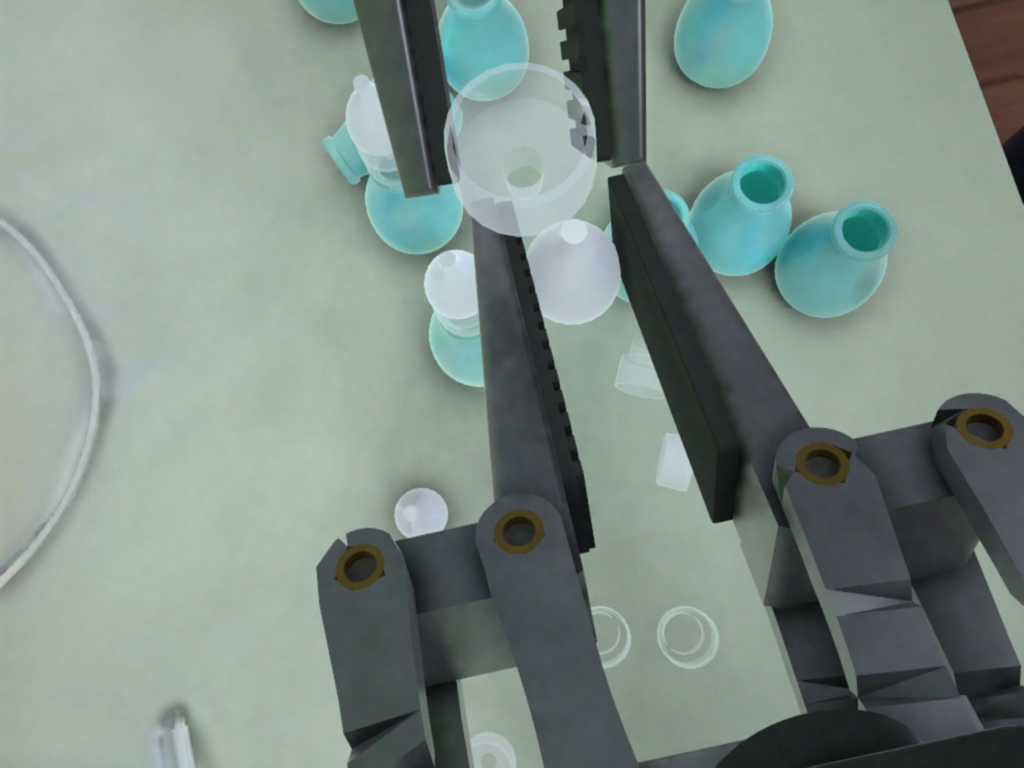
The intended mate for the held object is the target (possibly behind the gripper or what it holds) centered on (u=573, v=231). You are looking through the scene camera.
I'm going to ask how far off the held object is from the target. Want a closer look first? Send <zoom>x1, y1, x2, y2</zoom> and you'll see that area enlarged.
<zoom>430, 90, 640, 300</zoom>
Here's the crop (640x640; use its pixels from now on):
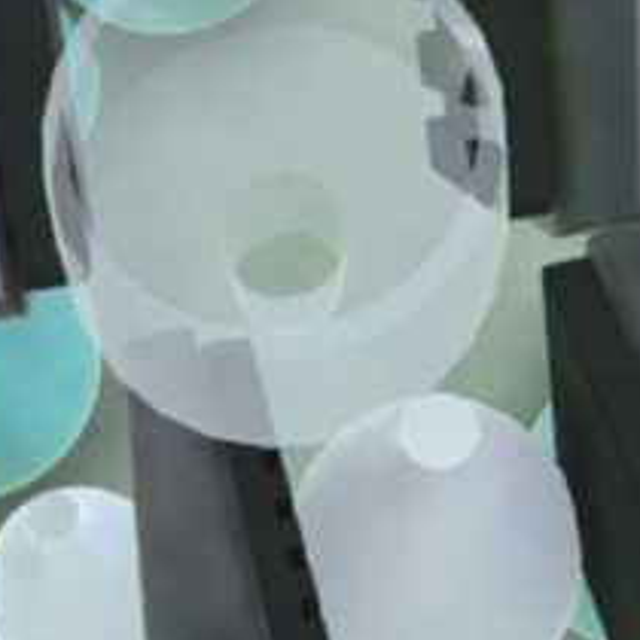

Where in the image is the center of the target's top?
[438, 430]

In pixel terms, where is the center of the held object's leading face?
[289, 283]

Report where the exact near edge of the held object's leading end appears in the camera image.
[290, 338]

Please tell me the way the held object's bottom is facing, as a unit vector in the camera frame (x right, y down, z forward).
[0.06, 0.12, 0.99]

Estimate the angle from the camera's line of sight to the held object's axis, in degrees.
21

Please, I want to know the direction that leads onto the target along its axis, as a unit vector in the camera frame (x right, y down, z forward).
[0.06, 0.18, 0.98]

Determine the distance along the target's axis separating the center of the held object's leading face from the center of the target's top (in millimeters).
21

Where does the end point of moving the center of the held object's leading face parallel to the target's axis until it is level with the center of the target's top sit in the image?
[304, 442]

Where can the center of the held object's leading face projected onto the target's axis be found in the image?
[446, 268]

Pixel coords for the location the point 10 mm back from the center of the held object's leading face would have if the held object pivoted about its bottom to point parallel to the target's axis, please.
[279, 186]

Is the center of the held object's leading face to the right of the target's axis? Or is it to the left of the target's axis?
Left

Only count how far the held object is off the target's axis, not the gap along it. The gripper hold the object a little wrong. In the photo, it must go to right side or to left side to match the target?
Right side

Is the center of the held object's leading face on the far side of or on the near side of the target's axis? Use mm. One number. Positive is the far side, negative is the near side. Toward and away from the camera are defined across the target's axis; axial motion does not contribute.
0

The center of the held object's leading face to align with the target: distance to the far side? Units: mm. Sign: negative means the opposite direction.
0

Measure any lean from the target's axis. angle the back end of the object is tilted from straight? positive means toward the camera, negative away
+4°

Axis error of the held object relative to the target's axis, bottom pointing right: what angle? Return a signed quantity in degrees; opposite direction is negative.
0
